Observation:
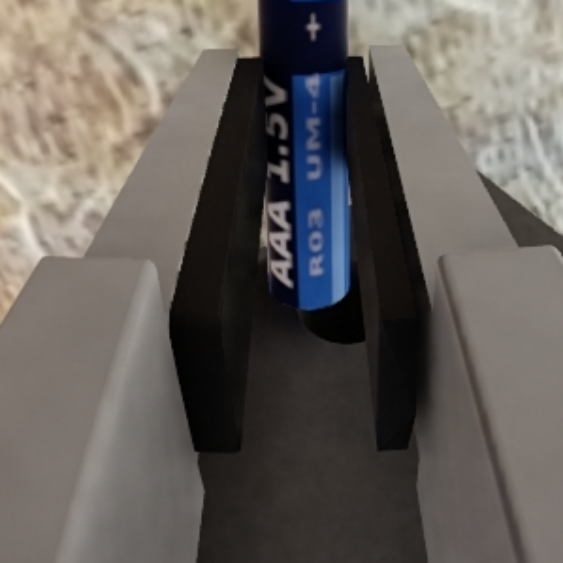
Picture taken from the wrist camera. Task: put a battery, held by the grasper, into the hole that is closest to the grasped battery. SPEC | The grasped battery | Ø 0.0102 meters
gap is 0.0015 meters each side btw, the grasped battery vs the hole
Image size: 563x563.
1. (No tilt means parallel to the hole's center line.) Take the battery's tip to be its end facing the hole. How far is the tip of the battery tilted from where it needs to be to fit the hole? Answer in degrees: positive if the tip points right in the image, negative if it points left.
+2°

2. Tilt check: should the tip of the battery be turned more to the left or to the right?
left

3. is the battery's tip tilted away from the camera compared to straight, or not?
no

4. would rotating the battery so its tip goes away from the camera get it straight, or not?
yes

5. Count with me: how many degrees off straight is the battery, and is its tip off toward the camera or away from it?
26 degrees, toward the camera.

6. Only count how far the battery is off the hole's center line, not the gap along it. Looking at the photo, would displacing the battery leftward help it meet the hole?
No

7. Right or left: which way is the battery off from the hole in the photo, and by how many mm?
Left, 5 mm

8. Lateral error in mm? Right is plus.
-5 mm
